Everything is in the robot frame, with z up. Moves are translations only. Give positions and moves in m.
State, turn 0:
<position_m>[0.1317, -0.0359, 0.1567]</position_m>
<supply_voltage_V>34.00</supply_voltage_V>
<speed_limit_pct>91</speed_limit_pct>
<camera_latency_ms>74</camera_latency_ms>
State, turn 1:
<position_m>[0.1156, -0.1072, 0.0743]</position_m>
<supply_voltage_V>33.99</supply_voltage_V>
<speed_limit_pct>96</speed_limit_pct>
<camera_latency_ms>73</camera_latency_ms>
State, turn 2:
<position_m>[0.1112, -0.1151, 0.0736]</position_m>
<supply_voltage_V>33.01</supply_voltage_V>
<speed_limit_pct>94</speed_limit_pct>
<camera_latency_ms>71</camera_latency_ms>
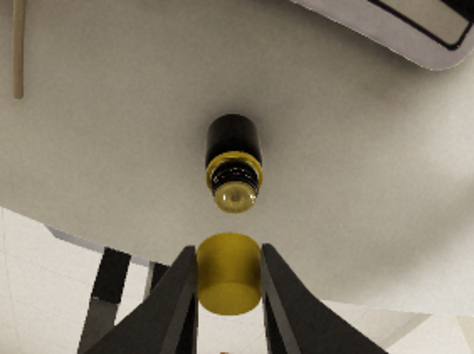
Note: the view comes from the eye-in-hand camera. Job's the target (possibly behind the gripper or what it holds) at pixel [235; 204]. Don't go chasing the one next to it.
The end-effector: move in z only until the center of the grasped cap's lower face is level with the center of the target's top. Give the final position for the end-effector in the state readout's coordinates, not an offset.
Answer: [0.1112, -0.1151, 0.0549]
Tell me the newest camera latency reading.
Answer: 71 ms
